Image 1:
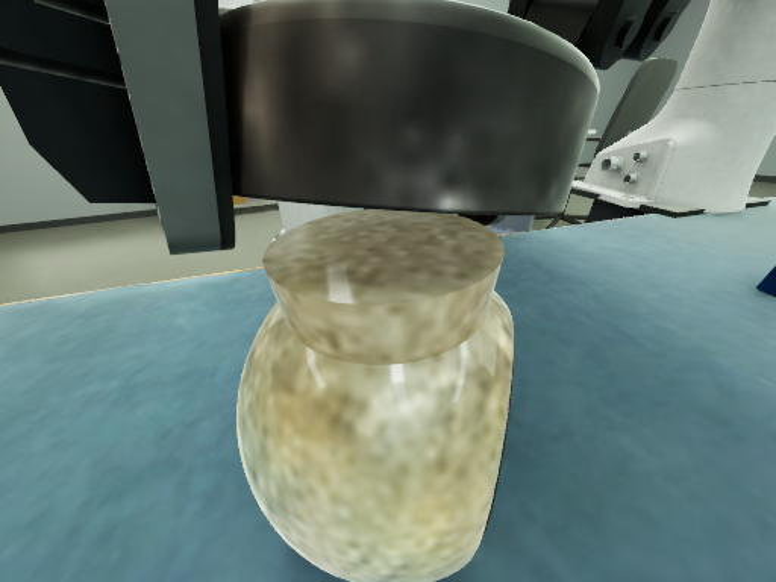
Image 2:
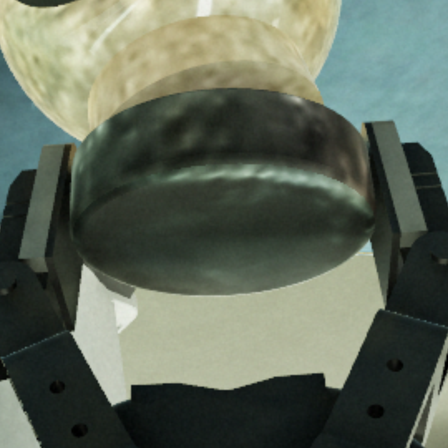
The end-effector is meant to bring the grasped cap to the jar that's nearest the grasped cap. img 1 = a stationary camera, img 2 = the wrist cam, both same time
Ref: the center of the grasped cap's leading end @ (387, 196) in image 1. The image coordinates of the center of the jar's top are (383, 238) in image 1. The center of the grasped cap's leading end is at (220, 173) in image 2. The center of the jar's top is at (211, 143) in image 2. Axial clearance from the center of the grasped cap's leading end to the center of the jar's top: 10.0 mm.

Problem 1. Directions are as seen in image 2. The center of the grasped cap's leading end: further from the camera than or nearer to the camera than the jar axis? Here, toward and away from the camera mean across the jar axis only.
nearer

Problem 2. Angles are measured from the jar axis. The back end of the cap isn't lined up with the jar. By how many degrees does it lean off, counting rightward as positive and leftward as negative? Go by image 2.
-11°

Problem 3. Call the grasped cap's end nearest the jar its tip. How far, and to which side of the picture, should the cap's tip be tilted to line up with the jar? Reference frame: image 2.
11° to the left

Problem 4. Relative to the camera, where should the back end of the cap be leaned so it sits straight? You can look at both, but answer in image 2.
Toward the camera

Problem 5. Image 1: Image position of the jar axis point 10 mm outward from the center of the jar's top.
(380, 195)

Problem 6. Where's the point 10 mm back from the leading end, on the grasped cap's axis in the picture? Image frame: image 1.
(390, 143)

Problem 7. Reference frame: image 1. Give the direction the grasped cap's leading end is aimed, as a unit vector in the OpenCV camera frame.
[-0.06, 0.92, 0.38]

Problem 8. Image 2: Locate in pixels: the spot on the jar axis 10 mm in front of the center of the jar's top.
(221, 178)

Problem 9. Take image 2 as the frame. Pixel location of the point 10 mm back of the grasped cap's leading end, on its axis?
(222, 214)

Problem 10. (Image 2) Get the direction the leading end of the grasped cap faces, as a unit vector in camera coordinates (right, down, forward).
[-0.06, -0.85, 0.53]

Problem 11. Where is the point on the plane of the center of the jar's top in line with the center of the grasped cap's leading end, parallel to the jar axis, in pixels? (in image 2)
(210, 137)

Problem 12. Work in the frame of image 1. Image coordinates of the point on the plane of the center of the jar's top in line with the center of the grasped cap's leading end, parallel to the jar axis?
(389, 240)

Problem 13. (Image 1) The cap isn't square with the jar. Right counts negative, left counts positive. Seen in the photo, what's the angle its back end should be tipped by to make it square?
6°
